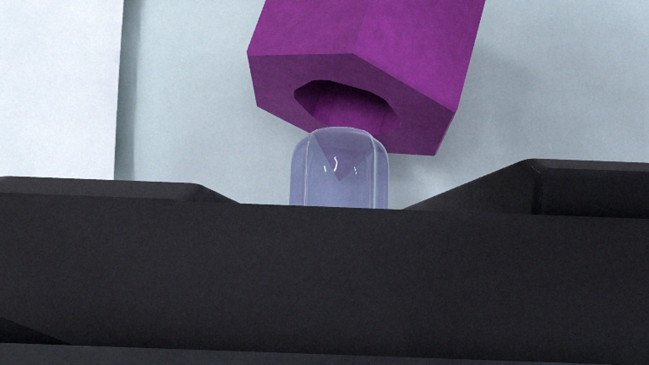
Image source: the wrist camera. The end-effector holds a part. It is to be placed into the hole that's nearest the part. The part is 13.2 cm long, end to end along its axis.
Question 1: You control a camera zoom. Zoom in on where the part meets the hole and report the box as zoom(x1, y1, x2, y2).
zoom(230, 30, 420, 220)
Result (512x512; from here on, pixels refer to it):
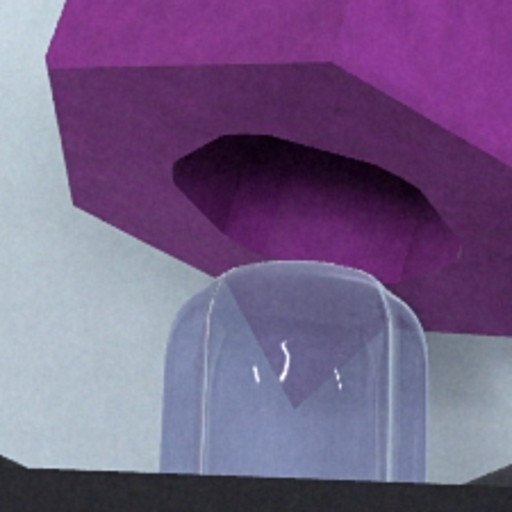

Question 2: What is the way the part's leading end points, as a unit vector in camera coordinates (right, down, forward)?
[0.03, -0.94, 0.34]

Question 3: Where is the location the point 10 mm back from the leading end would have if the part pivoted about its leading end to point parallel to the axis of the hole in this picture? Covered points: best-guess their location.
[258, 411]

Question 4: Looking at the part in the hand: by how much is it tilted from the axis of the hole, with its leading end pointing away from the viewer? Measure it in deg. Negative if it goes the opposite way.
3

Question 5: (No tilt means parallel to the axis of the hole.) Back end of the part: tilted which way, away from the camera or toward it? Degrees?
Toward the camera, 3°

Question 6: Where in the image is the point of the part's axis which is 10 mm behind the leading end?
[294, 416]

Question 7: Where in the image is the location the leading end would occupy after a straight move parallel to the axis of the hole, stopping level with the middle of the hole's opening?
[309, 248]

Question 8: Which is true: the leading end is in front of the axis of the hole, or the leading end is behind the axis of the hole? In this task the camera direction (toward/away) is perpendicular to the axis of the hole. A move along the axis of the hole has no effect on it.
Behind

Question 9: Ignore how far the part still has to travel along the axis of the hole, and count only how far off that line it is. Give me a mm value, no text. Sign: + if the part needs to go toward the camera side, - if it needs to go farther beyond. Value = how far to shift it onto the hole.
6

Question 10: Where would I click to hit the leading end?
[298, 285]

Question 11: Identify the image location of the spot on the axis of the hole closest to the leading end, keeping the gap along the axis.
[303, 251]

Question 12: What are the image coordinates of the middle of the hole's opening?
[315, 213]
